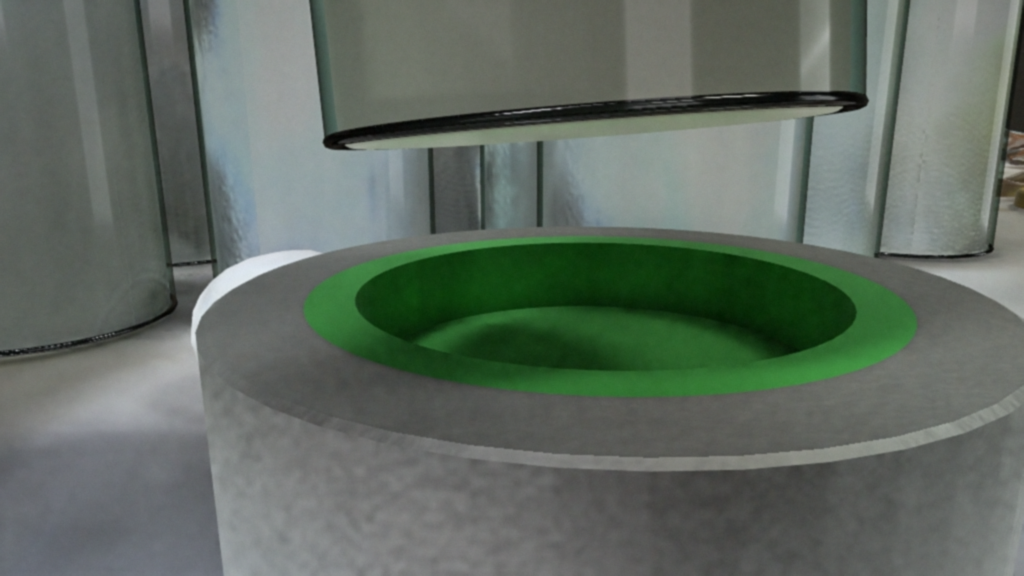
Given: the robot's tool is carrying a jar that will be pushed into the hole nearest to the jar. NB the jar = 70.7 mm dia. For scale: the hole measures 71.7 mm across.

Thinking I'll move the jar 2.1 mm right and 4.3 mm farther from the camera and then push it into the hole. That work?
No. Swing the jar's back end 4 degrees right and 4 degrees closer to the camera, pivoting on its lower end. Then make that move, and push it straight in.
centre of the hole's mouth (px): (596, 286)
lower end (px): (585, 132)
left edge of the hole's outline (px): (366, 282)
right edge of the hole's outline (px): (843, 291)
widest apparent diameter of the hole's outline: 499 px
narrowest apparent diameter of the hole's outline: 128 px
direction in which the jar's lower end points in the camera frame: [0.07, 0.98, 0.17]
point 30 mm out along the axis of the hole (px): (601, 81)
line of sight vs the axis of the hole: 76 degrees
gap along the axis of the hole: 23.1 mm
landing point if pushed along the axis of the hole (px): (582, 293)
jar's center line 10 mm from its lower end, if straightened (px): (586, 57)
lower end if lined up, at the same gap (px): (599, 131)
